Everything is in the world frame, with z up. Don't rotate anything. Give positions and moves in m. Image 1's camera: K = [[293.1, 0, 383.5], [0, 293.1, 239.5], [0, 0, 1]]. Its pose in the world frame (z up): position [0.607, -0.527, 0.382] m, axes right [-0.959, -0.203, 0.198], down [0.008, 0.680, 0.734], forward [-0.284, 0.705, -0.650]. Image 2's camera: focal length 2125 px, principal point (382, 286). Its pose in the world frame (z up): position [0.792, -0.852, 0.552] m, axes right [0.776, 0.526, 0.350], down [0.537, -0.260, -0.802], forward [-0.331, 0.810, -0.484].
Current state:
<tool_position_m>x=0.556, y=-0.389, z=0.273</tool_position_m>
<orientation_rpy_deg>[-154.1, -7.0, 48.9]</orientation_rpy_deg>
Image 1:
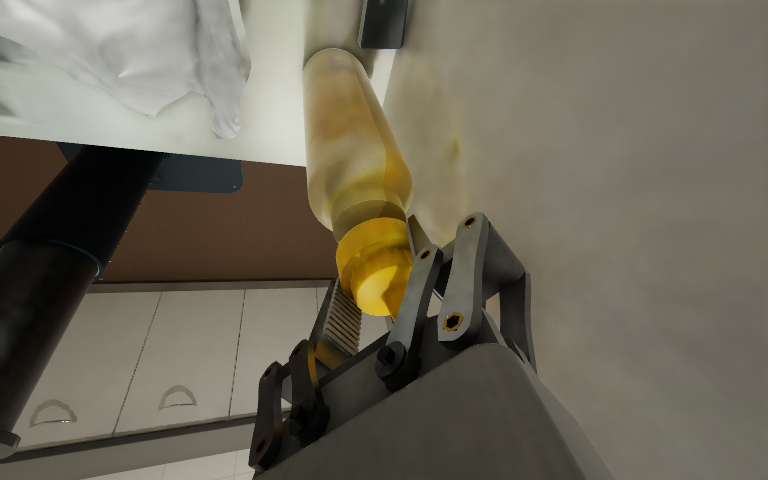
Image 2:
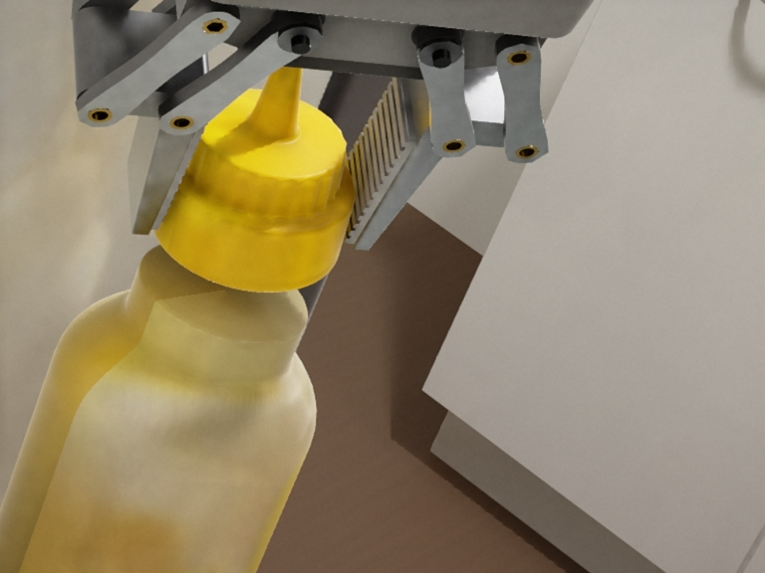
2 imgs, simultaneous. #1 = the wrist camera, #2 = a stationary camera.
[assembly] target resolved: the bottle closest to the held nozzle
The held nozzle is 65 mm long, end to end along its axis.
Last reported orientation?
[-154.1, -7.0, 48.9]
